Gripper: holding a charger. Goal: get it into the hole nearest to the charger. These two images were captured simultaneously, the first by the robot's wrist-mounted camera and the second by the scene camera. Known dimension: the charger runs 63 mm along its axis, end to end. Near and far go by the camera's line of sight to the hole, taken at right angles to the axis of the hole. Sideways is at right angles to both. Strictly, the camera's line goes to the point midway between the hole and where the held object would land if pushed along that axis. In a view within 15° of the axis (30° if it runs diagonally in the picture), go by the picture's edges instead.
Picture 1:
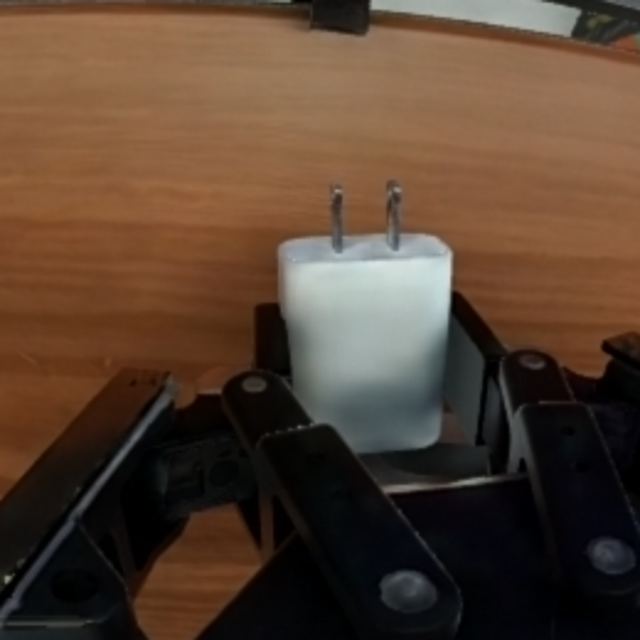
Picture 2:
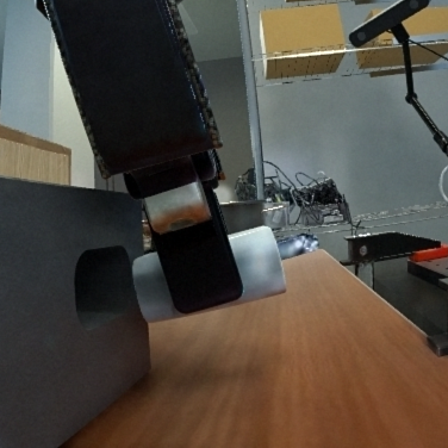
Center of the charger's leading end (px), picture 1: [362, 430]
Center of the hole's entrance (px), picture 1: [454, 459]
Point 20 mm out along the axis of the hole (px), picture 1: [469, 384]
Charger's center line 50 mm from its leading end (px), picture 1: [363, 235]
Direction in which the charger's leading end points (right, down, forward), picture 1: [0.04, 0.94, 0.33]
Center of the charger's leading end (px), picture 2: [147, 286]
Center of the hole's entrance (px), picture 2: [106, 284]
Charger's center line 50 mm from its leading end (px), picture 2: [282, 254]
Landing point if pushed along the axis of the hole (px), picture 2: [136, 286]
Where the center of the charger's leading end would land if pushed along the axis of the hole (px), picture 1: [359, 446]
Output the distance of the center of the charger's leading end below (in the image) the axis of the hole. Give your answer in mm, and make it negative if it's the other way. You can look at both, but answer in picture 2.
0.3
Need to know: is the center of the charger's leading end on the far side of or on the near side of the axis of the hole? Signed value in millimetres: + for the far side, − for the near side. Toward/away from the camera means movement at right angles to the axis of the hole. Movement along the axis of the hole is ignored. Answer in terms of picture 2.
24.7
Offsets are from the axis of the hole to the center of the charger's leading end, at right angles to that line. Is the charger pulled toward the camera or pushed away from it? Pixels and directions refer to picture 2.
pushed
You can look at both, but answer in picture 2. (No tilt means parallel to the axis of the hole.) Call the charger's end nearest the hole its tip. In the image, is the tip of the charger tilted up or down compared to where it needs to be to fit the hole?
down
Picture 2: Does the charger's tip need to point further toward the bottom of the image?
No
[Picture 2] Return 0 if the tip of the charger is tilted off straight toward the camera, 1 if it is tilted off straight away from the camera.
0
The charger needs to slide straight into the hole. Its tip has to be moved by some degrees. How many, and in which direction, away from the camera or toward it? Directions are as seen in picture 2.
8 degrees, away from the camera.
